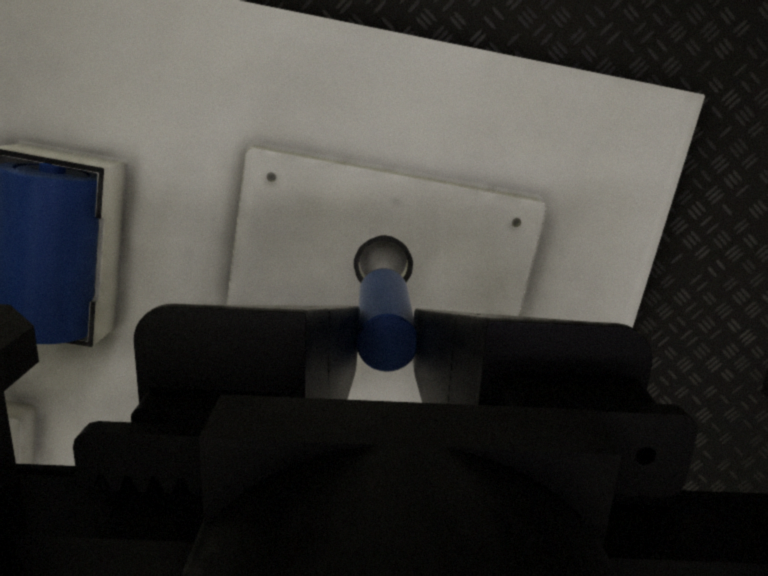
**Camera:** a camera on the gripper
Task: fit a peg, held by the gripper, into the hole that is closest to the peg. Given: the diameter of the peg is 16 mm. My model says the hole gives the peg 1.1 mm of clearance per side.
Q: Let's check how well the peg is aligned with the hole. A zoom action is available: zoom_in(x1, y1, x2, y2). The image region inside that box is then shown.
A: zoom_in(290, 210, 460, 380)
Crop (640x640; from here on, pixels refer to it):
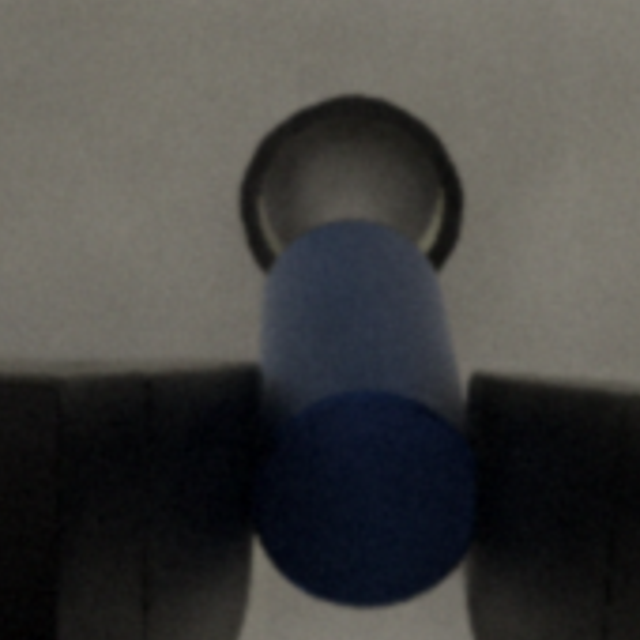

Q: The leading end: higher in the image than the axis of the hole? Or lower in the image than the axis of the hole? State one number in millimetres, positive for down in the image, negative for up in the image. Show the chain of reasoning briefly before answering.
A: Leading end at [352, 305], hole at [351, 206]
Gap along the axis ≈ 26.2 mm
Pushed straight in, it lands at [349, 231]
Its miss has a component of 24.9 px down in the image
Scale that way ≈ 9.82 px/mm
Offset = 24.9 / 9.82 = 2.5 mm
Final answer: 2.5

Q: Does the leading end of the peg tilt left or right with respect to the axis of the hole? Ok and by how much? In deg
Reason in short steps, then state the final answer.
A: Leading end at [352, 305]
30 mm back along its center line: [360, 415]
If it were straight, that would be at [356, 416]
The difference has a component of 4.1 px right
At about 13.13 px/mm, that's 4.1 / 13.13 = 0.3 mm
Its back end leans asin(0.3 / 30) = 1° that way, so its leading end points left
Final answer: Left, 1 deg

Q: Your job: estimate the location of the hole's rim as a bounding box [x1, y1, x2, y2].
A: [259, 116, 443, 295]

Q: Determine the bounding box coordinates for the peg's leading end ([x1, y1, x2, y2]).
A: [261, 217, 442, 391]

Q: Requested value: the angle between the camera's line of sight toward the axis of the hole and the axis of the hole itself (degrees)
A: 14 deg

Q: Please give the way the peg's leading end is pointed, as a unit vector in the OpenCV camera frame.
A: [-0.02, -0.27, 0.96]
